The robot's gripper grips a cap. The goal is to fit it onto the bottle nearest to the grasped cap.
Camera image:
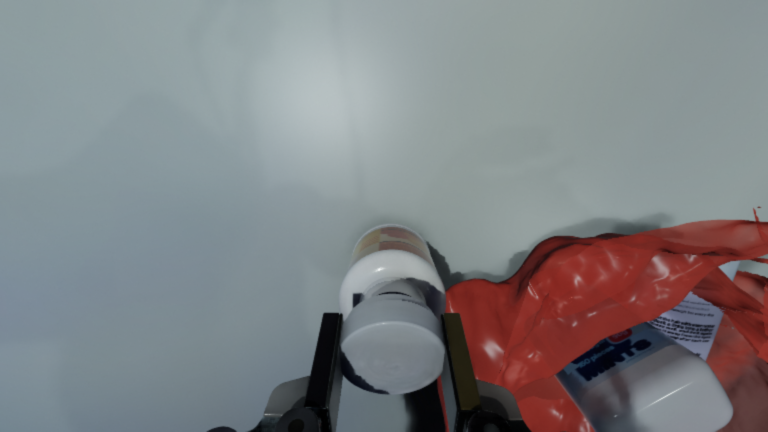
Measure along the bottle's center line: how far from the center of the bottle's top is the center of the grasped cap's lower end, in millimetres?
16.3 mm
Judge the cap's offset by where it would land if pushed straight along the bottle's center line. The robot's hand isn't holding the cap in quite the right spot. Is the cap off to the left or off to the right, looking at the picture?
It's off to the left.
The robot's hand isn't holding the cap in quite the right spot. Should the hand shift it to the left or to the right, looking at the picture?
It should shift it to the right.
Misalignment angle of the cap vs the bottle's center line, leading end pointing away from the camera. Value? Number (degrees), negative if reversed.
-19
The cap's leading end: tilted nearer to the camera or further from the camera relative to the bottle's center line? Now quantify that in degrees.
Nearer, 19 degrees
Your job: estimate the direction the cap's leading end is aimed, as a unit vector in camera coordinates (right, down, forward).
[-0.01, -0.50, 0.87]
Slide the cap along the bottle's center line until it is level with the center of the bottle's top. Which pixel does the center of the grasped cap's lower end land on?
(390, 309)
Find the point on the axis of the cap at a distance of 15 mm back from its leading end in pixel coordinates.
(392, 360)
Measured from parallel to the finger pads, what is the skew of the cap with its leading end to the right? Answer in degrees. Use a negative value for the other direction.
-1
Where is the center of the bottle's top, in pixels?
(392, 324)
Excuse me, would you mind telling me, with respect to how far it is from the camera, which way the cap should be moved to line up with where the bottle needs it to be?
Farther from the camera
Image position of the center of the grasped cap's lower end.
(391, 327)
